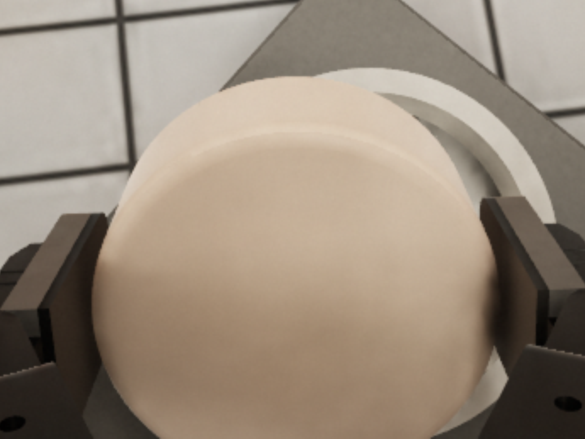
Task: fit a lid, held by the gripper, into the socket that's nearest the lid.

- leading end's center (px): (294, 244)
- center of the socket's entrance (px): (372, 248)
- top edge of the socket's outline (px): (370, 91)
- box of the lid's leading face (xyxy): [118, 75, 471, 393]
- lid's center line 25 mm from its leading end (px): (296, 319)
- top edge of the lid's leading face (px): (296, 75)
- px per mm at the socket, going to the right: 4.8
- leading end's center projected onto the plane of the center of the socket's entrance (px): (294, 251)
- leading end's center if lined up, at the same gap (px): (384, 240)
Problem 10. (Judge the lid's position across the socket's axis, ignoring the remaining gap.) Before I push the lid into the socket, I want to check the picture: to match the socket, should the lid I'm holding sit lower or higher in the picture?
higher
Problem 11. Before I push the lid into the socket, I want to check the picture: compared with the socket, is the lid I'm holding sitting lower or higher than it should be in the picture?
lower
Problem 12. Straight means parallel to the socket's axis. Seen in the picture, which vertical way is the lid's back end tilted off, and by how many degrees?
Down, 31°
